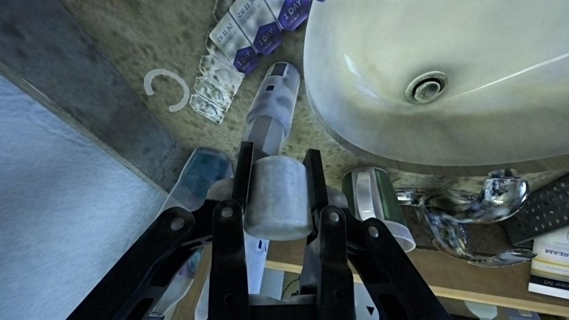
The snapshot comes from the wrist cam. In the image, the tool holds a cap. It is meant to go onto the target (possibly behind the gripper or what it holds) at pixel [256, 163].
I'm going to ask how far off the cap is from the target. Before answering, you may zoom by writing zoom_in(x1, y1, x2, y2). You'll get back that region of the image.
zoom_in(170, 90, 350, 270)
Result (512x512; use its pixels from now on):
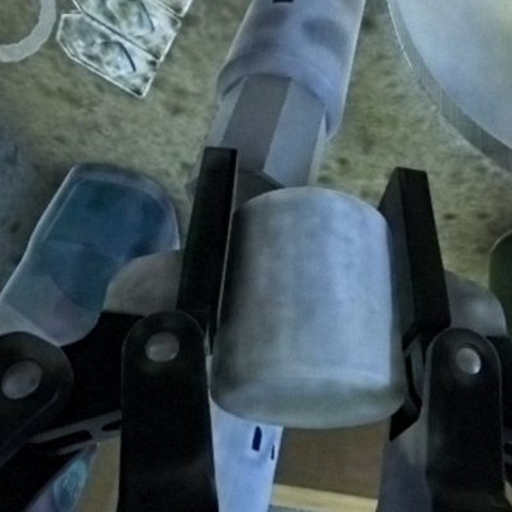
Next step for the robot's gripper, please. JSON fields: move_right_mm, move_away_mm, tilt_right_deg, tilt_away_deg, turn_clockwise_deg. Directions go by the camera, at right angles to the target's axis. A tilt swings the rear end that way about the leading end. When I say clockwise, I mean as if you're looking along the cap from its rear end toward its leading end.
{"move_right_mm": -15.2, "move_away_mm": 8.5, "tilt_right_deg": -9, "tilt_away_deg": 1, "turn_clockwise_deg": 0}
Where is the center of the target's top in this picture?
[246, 208]
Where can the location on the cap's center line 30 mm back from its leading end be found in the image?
[305, 369]
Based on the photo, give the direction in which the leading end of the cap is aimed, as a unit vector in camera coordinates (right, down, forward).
[0.00, -0.79, 0.61]
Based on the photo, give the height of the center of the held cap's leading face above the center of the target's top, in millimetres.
7.7 mm
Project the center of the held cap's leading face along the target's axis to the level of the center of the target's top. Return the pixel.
[315, 204]
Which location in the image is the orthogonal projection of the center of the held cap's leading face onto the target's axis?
[237, 234]
